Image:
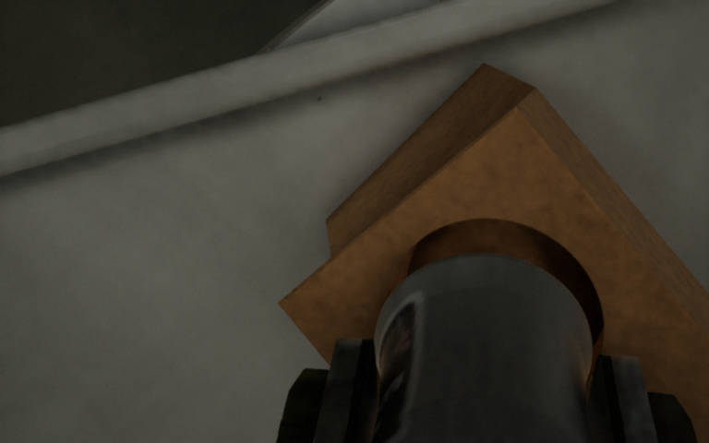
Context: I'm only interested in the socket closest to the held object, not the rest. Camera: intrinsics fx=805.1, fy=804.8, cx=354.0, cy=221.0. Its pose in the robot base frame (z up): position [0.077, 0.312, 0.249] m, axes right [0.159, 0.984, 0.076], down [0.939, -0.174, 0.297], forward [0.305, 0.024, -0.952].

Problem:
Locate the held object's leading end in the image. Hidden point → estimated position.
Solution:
(480, 345)

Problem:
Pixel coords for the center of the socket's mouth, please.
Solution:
(490, 323)

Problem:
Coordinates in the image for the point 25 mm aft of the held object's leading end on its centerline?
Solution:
(480, 423)

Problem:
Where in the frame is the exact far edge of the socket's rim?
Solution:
(450, 410)

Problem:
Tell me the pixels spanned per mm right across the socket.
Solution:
4.8

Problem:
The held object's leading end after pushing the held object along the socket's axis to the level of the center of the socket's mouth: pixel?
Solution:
(486, 332)

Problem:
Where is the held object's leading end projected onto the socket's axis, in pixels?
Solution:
(484, 336)

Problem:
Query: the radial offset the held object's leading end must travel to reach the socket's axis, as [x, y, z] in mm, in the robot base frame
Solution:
[-2.1, 0.9, 0.2]

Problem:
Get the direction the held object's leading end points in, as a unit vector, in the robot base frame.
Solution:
[-0.09, 0.23, -0.97]

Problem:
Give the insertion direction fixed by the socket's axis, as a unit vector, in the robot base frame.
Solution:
[0.09, 0.38, -0.92]

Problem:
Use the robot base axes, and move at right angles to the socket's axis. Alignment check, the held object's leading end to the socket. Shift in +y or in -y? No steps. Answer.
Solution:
+y

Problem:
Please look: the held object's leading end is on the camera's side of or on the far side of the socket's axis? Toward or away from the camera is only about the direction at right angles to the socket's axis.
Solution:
Far side

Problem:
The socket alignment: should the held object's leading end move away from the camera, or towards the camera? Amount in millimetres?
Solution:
Towards, 2 mm

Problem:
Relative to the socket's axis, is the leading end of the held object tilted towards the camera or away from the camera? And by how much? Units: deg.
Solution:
Towards, 5.0°

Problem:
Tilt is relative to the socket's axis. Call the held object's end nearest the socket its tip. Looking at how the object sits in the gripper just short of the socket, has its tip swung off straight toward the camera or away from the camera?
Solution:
Its tip has swung 5.0° toward the camera.

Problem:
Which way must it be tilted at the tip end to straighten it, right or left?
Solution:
right
